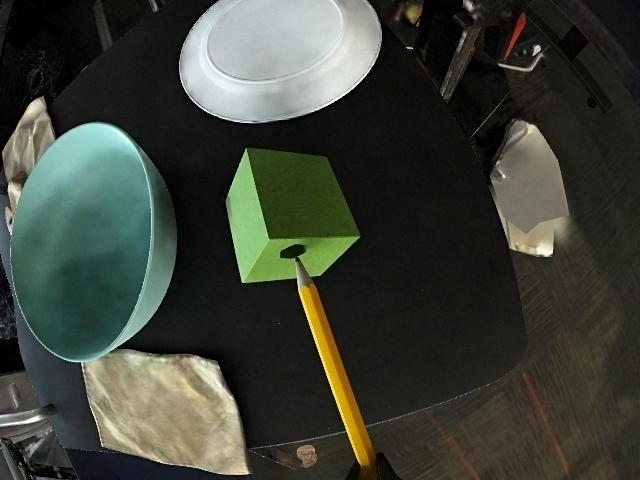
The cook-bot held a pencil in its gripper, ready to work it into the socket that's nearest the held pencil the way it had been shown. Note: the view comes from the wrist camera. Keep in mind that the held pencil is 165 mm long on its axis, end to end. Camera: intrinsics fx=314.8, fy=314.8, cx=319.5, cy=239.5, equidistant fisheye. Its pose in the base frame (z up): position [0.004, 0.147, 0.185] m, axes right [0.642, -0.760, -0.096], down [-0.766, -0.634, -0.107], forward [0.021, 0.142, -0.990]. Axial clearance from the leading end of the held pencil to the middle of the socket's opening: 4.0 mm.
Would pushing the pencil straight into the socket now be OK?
Not yet. Swing the pencil's tail end 6° toward the camera, pivoting on its leading end. Move the pencil 2.6 mm away from the camera. Then slide it straight in.
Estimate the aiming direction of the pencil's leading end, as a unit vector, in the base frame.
[0.48, 0.85, -0.21]
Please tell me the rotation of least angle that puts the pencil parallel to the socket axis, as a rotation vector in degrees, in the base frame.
[-5, 3, 0]
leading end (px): [296, 257]
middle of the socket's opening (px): [293, 251]
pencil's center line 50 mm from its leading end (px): [334, 368]
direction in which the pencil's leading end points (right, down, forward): [-0.32, -0.89, 0.34]
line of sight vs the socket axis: 65°
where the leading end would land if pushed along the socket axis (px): [294, 248]
